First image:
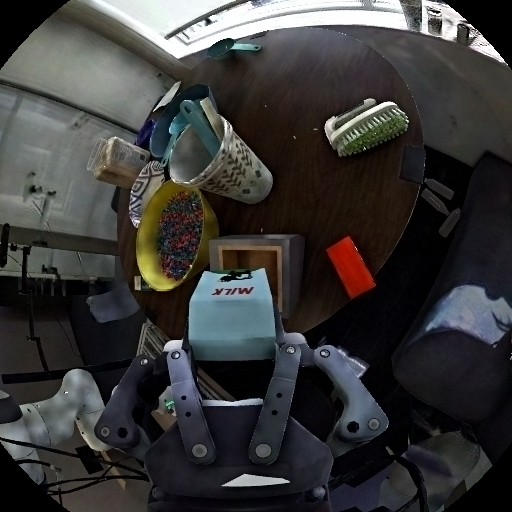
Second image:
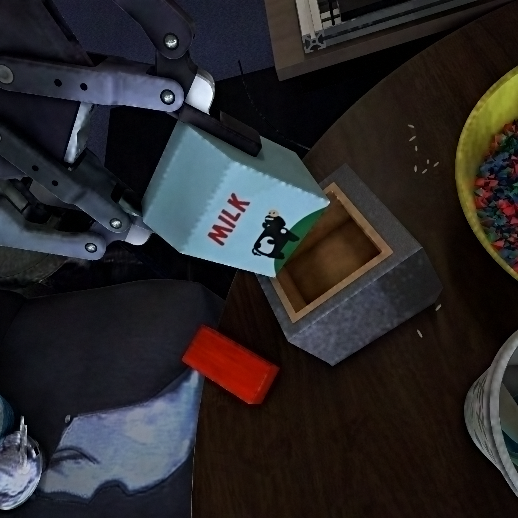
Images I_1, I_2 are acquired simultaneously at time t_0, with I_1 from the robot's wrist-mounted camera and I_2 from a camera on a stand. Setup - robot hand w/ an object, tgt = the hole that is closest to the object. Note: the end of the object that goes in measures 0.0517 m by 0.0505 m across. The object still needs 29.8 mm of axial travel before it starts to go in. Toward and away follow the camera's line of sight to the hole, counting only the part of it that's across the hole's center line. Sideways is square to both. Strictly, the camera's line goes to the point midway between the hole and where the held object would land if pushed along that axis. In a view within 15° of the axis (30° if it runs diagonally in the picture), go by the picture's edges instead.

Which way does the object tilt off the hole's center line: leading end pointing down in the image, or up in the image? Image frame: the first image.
Up
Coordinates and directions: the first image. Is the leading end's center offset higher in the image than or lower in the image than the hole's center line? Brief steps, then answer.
Leading end at [236, 296], hole at [249, 278]
Gap along the axis ≈ 29.8 mm
Pushed straight in, it lands at [249, 286]
Its miss has a component of 8.2 px down in the image
Scale that way ≈ 0.97 px/mm
Offset = 8.2 / 0.97 = 8.5 mm
=> Lower
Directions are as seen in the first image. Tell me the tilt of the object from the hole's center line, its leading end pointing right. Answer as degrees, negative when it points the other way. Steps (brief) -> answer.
Leading end at [236, 296]
50 mm back along its center line: [234, 329]
If it were straight, that would be at [205, 319]
The difference has a component of 26.0 px right
At about 1.32 px/mm, that's 26.0 / 1.32 = 19.7 mm
Its tail end leans asin(19.7 / 50) = 23° that way, so its leading end points left
=> -23
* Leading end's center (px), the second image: [285, 213]
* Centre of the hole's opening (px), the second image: [314, 248]
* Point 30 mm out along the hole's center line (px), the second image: [290, 224]
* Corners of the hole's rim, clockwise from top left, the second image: [259, 245], [331, 189], [382, 251], [295, 313]
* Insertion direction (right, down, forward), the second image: [0.53, 0.41, 0.74]
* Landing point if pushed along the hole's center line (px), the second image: [309, 238]
